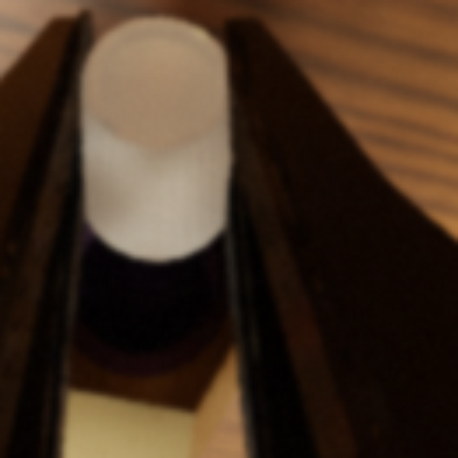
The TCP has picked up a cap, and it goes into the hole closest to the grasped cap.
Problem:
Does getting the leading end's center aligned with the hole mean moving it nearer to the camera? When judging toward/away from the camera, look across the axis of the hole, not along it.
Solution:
Yes
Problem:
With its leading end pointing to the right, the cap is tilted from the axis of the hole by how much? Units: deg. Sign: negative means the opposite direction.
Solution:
1
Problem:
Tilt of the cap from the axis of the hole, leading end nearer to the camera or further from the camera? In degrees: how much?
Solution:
Nearer, 5°
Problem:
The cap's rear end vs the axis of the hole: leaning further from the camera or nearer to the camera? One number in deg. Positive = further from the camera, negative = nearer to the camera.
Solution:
5
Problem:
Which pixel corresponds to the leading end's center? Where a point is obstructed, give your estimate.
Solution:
(156,177)
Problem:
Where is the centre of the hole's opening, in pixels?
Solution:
(140,260)
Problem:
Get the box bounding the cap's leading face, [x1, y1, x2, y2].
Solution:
[76, 105, 236, 264]
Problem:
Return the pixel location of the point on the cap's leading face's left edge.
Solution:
(76,174)
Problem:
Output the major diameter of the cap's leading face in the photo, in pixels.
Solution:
161 px
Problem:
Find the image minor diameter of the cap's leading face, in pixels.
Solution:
157 px
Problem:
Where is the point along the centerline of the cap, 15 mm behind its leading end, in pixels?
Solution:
(158,92)
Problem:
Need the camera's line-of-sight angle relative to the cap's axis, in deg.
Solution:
31°
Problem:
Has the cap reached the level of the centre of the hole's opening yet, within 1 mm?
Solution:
No
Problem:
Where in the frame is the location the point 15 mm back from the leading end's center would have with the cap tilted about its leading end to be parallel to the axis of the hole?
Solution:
(159,103)
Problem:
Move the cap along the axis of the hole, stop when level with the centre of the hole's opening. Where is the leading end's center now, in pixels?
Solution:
(153,243)
